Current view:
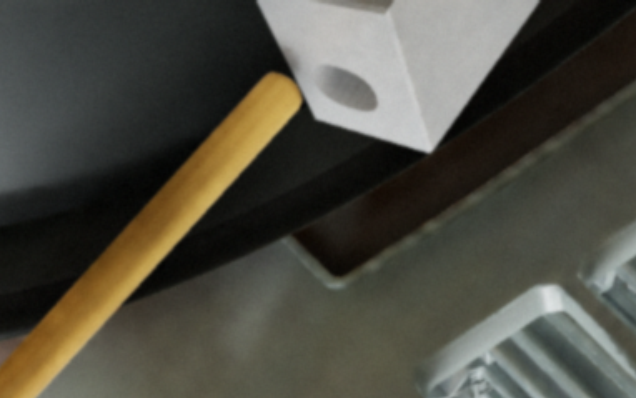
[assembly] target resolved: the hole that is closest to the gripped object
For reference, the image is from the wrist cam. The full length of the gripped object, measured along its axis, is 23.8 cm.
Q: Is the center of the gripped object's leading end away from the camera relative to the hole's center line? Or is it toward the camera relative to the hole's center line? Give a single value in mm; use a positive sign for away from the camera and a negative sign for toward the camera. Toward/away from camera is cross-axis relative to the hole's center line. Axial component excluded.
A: 2.5
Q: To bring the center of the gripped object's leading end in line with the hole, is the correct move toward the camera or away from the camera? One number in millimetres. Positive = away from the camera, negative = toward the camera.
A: -2.5
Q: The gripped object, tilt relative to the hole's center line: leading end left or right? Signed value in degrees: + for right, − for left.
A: 9
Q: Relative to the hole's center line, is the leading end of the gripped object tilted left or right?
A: Right
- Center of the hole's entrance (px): (344, 88)
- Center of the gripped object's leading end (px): (287, 85)
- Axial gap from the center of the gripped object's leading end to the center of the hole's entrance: 2.8 mm
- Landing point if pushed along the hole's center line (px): (298, 69)
